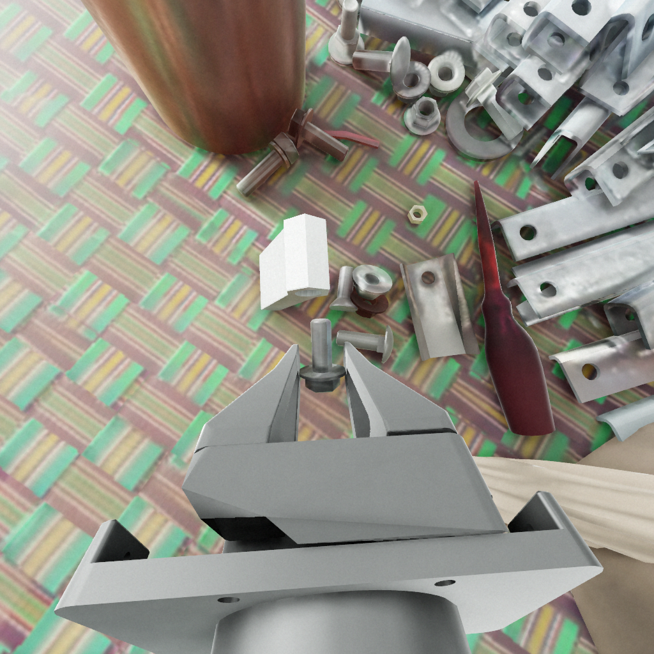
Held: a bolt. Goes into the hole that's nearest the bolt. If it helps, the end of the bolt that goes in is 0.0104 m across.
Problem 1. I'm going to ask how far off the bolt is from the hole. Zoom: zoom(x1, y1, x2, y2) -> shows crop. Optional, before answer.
zoom(240, 240, 380, 380)
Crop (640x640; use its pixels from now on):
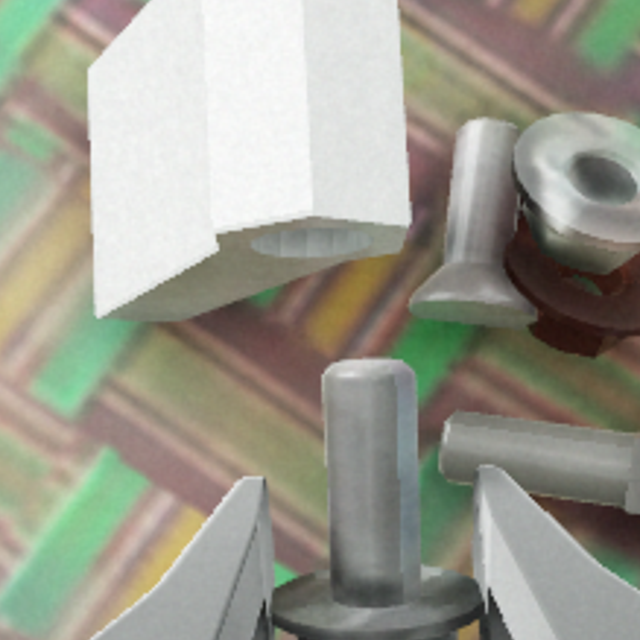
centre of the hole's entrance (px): (311, 243)
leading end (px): (368, 363)
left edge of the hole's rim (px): (249, 246)
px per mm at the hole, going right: 8.7
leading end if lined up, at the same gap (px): (318, 371)
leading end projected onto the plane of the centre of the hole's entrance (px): (361, 230)
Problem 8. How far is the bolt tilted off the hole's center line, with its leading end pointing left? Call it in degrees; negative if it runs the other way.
-1
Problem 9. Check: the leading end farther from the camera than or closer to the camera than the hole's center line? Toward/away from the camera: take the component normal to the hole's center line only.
closer
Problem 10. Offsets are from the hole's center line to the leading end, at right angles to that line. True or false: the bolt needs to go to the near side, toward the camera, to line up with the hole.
False
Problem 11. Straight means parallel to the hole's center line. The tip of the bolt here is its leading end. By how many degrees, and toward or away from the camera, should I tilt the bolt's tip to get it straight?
15 degrees, away from the camera.
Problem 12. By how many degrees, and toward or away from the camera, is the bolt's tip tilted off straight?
15 degrees, toward the camera.
